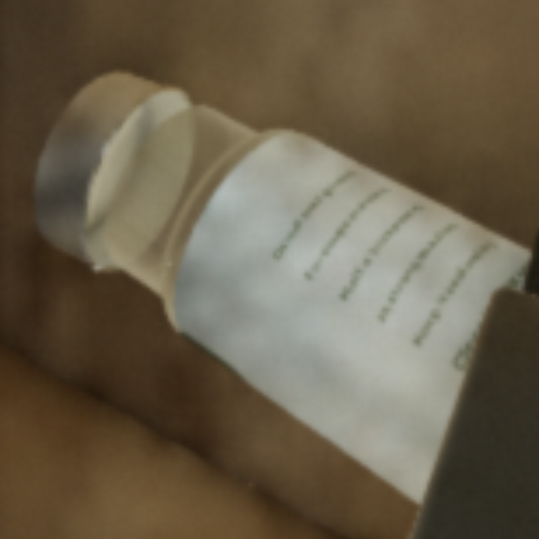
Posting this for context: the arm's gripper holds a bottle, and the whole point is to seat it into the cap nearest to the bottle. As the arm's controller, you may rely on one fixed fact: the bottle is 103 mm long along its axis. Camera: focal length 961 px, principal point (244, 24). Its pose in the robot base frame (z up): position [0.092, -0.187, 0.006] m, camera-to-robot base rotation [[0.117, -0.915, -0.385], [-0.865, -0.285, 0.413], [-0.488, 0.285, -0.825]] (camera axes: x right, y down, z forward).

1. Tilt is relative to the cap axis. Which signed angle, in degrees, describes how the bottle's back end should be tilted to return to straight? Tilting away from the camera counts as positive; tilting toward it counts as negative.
+7°

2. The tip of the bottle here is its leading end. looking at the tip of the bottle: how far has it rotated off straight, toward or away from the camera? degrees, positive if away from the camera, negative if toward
+7°

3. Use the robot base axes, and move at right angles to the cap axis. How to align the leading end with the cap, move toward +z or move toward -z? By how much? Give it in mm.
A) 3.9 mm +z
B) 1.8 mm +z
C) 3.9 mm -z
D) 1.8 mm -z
C

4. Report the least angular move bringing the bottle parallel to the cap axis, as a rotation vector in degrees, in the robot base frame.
[9, 0, 2]

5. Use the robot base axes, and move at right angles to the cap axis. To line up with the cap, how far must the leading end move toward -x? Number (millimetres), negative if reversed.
+3.5

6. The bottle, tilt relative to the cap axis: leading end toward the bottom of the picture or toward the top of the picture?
up

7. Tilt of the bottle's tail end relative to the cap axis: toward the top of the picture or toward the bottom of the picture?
down

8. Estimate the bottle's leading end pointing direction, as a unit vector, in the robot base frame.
[0.03, 0.99, -0.16]

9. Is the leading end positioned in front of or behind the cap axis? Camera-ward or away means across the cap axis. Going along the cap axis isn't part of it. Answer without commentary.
in front

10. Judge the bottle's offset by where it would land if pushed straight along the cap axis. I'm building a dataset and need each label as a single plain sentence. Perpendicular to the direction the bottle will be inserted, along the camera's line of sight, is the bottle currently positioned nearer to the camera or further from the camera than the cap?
It is positioned nearer to the camera.
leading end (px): (171, 188)
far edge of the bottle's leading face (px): (210, 207)
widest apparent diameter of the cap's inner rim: 193 px
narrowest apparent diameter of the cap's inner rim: 85 px
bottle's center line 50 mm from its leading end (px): (383, 317)
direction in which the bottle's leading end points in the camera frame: [-0.77, -0.35, 0.53]
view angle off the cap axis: 63 deg

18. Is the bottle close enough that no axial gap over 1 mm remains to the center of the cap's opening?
no
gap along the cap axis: 9.2 mm
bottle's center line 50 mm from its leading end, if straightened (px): (405, 288)
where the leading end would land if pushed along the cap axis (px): (133, 172)
